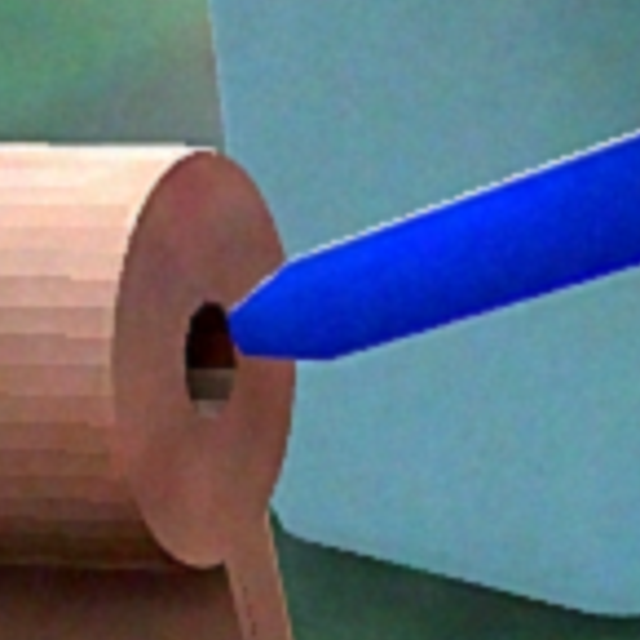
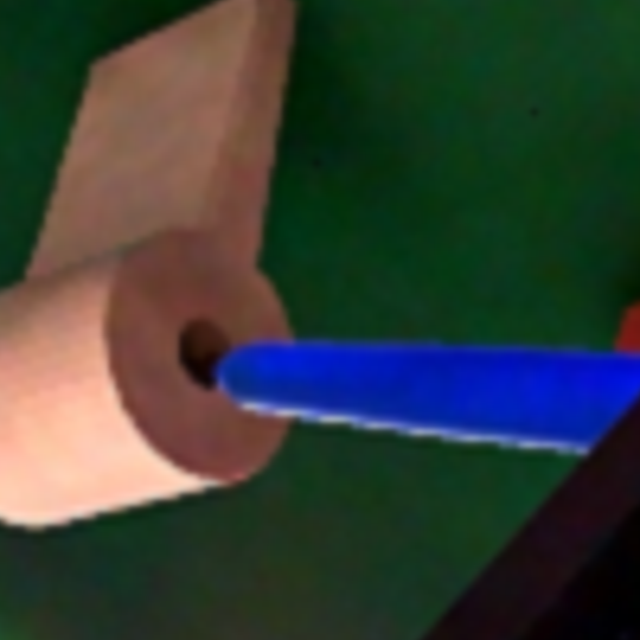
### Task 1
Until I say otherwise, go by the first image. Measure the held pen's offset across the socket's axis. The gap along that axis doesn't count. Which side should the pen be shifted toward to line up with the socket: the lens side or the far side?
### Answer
the far side

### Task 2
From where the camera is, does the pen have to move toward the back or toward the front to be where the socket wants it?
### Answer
back

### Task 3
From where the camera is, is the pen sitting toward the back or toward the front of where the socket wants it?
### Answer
front

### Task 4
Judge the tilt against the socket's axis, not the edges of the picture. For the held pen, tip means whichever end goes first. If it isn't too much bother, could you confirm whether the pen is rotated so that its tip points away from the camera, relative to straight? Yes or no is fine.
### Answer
Yes

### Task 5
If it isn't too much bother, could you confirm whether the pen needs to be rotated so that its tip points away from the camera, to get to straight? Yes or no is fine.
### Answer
No

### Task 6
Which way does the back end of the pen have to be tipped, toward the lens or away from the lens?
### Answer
Away from the lens

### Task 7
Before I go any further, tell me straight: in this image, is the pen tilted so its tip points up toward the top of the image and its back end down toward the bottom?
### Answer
No

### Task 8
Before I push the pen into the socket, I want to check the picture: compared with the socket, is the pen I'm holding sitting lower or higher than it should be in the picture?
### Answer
higher

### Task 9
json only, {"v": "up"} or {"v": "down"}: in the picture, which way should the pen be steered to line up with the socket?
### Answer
{"v": "down"}

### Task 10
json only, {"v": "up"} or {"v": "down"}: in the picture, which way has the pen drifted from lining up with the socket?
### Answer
{"v": "up"}
